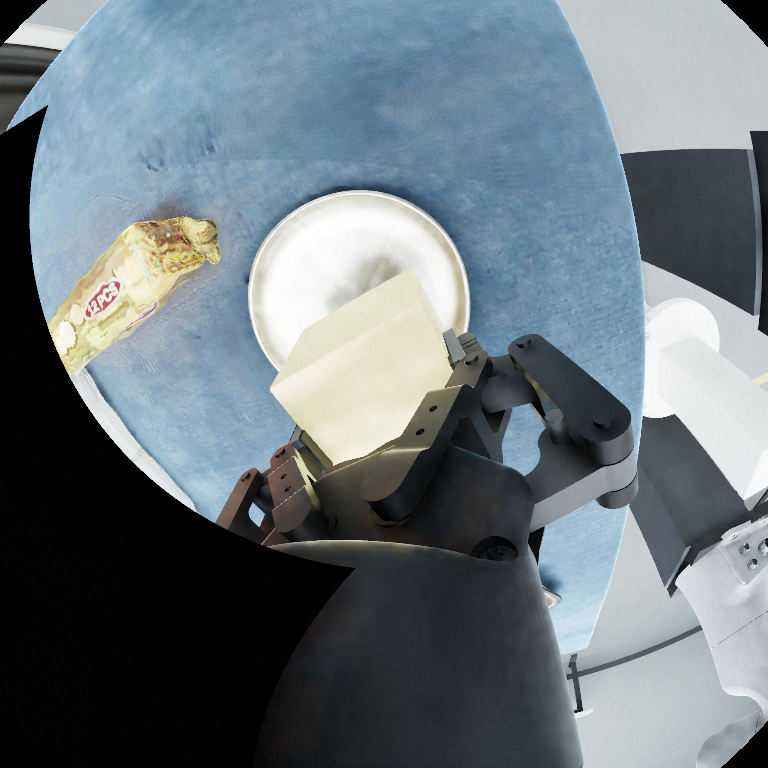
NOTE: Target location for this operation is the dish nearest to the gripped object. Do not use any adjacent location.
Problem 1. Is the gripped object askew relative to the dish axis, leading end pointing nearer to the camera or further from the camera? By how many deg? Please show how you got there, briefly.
Leading end at (386, 348)
50 mm back along its center line: (386, 392)
If it were straight, that would be at (377, 394)
The difference has a component of 3.8 px nearer to the camera
At about 1.86 px/mm, that's 3.8 / 1.86 = 2.0 mm
Its tail end leans asin(2.0 / 50) = 2° that way, so its leading end points further from the camera
So: 2° further
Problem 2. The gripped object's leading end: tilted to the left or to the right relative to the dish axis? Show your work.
Leading end at (386, 348)
50 mm back along its center line: (386, 392)
If it were straight, that would be at (377, 394)
The difference has a component of 7.8 px to the right
At about 2.18 px/mm, that's 7.8 / 2.18 = 3.6 mm
Its tail end leans asin(3.6 / 50) = 4° that way, so its leading end points to the left
So: Left
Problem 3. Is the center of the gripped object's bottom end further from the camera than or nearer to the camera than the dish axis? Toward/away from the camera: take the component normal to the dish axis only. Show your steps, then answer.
Leading end at (386, 348), dish at (355, 310)
Gap along the axis ≈ 5.9 mm
Pushed straight in, it lands at (387, 344)
Its miss has a component of 22.4 px further from the camera
Scale that way ≈ 1.57 px/mm
Offset = 22.4 / 1.57 = 14.3 mm
So: Further
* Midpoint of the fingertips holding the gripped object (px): (386, 382)
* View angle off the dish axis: 21°
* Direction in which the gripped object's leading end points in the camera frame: [0.01, -0.49, 0.87]
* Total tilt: 5°
